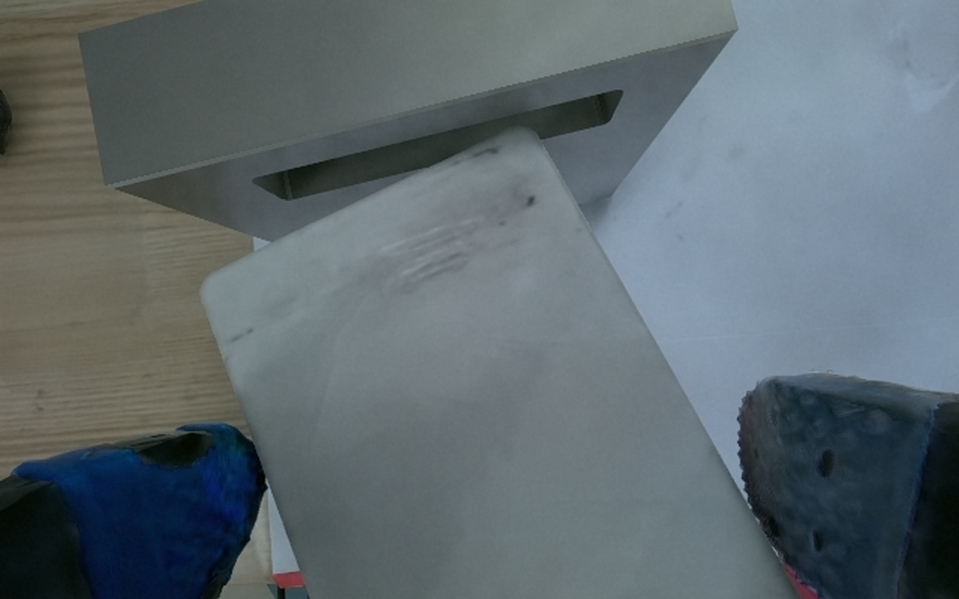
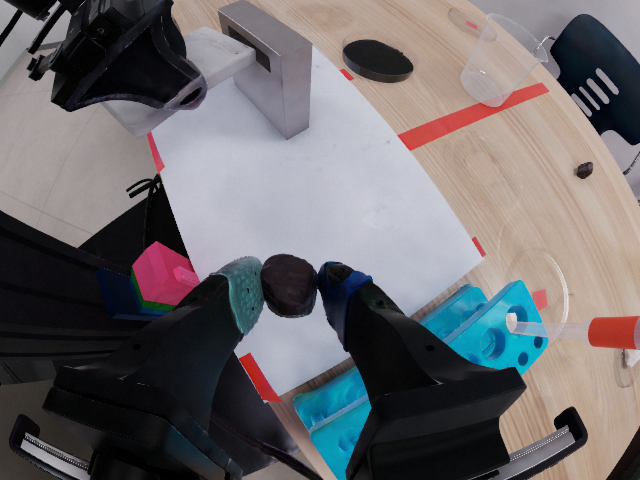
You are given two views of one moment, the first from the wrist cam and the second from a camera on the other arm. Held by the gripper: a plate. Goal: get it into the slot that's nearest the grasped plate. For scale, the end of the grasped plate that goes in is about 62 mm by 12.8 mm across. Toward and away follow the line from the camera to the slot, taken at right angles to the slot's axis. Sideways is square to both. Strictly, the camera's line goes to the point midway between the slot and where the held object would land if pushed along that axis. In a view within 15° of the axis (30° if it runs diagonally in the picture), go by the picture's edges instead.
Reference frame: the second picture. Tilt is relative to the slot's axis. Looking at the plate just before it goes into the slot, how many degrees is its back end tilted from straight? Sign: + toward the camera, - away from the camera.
+17°
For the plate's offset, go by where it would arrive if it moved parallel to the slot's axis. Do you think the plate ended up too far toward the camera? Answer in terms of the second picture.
No
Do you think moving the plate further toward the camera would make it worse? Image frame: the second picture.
No
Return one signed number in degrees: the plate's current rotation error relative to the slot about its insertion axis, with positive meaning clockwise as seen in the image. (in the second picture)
3
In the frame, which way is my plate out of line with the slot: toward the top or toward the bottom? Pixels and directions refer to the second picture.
top
